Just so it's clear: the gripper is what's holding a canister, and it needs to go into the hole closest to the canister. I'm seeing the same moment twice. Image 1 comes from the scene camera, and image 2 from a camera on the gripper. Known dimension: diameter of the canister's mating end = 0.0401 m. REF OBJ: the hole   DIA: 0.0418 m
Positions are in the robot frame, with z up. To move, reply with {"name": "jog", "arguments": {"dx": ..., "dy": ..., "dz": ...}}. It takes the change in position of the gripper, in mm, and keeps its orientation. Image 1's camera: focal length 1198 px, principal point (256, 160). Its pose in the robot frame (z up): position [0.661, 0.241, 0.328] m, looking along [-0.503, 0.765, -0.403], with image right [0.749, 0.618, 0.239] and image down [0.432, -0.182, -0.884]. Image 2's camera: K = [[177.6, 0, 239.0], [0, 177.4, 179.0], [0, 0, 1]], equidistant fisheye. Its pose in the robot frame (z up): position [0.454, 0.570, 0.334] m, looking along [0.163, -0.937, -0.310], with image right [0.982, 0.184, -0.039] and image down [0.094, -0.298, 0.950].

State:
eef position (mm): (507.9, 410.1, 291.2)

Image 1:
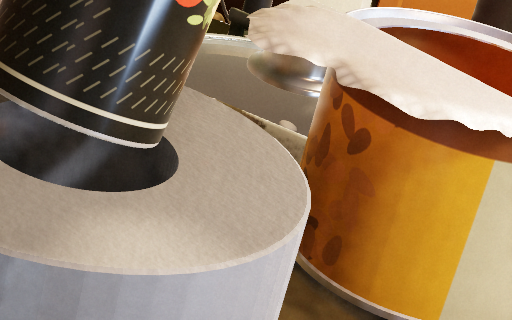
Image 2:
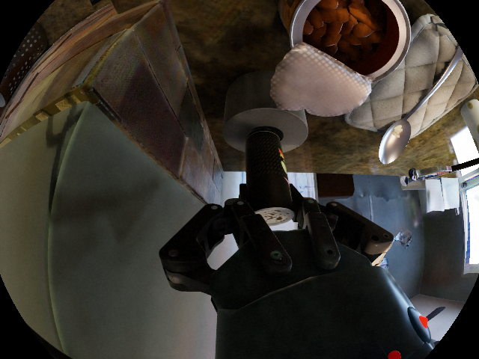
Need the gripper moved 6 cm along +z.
{"name": "jog", "arguments": {"dx": 0.0, "dy": 0.0, "dz": 60.0}}
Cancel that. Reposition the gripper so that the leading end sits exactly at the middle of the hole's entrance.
{"name": "jog", "arguments": {"dx": 3.5, "dy": 1.5, "dz": -6.6}}
